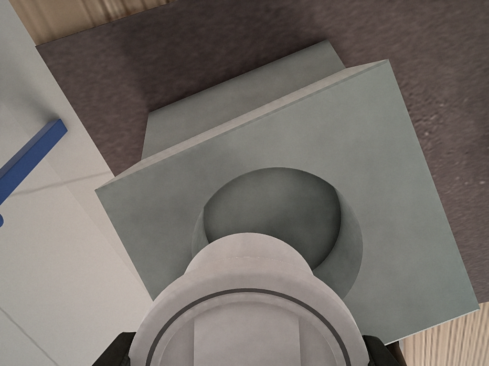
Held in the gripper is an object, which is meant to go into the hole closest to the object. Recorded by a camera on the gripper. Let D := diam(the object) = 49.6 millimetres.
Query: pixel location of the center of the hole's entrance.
(276, 251)
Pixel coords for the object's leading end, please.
(248, 297)
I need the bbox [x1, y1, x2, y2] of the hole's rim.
[192, 167, 362, 328]
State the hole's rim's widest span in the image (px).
171
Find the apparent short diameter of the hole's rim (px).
160
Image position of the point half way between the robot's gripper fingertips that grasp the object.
(248, 350)
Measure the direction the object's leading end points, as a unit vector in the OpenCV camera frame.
[0.01, -0.21, 0.98]
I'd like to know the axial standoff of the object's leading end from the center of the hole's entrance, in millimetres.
16.9
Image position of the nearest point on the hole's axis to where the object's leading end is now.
(280, 272)
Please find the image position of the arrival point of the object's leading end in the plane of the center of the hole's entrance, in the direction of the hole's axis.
(249, 273)
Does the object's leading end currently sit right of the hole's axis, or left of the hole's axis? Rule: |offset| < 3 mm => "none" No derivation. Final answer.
left
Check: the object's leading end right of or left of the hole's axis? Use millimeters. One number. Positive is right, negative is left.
-9.4
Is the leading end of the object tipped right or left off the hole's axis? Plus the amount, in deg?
0°
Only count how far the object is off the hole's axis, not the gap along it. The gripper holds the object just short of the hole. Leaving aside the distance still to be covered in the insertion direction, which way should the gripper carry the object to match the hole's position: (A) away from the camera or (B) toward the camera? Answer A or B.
B
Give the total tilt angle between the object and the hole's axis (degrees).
0
